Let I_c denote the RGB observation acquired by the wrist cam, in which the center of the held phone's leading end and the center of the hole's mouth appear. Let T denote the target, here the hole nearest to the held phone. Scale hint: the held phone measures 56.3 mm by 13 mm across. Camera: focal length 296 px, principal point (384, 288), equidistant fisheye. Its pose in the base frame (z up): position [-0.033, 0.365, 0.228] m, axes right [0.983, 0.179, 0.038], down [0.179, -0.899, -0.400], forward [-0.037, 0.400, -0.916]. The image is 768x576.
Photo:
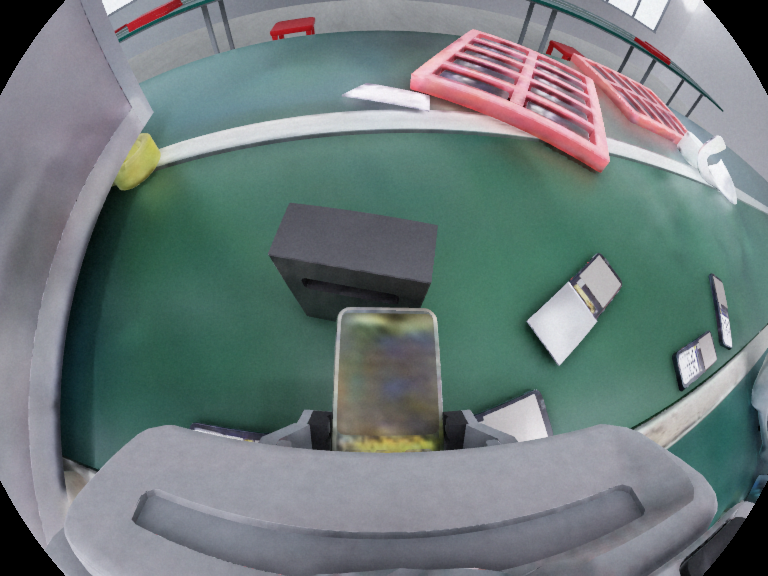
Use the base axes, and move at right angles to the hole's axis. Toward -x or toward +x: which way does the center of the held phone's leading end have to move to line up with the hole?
-x
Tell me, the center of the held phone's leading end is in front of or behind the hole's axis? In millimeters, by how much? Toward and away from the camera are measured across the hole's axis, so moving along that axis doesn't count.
3 mm in front
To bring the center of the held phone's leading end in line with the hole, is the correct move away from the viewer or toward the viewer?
away
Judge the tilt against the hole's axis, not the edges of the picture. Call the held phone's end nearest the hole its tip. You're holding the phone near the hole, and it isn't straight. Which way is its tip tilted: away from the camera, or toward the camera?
away
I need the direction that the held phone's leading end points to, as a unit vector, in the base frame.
[-0.18, 0.98, -0.08]
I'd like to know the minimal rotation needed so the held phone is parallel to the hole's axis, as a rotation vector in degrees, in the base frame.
[5, 0, -10]
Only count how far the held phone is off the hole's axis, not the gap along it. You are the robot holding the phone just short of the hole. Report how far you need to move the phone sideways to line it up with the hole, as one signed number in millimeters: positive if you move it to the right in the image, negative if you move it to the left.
-24 mm
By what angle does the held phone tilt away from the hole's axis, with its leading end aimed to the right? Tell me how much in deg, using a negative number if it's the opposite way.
-9.8
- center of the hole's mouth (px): (349, 291)
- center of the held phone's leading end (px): (386, 310)
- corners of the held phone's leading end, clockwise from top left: (342, 305), (431, 306), (427, 314), (344, 313)
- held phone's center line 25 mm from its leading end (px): (387, 352)
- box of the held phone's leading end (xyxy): [342, 305, 431, 314]
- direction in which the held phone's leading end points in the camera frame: [0.00, -0.88, 0.47]
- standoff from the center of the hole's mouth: 7 mm
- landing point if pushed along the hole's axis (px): (389, 298)
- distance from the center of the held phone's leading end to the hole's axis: 24 mm
